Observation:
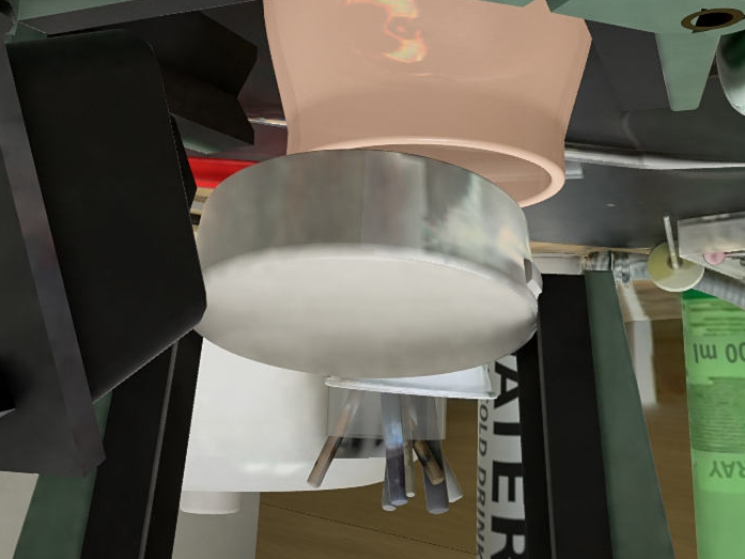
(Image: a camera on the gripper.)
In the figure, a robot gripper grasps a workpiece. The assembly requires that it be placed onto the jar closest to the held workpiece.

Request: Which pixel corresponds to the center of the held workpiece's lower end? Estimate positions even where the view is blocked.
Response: (365, 232)

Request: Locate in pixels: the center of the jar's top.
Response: (423, 184)

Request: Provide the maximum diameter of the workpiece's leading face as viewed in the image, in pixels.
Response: 326 px

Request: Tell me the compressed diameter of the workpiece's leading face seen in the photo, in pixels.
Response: 145 px

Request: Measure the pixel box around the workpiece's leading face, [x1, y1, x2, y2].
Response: [202, 146, 527, 293]

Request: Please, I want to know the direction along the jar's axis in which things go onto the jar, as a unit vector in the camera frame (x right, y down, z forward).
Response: [0.04, -0.96, 0.29]

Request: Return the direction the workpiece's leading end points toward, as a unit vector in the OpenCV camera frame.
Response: [0.03, -0.86, 0.51]

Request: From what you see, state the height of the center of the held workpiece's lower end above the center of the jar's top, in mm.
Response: 9.2 mm

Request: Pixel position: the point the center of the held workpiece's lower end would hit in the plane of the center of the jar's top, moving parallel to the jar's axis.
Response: (367, 181)

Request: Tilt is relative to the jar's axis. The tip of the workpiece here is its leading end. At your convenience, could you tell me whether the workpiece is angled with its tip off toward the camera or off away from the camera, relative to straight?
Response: Away

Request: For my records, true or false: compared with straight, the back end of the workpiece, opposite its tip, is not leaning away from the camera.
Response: True
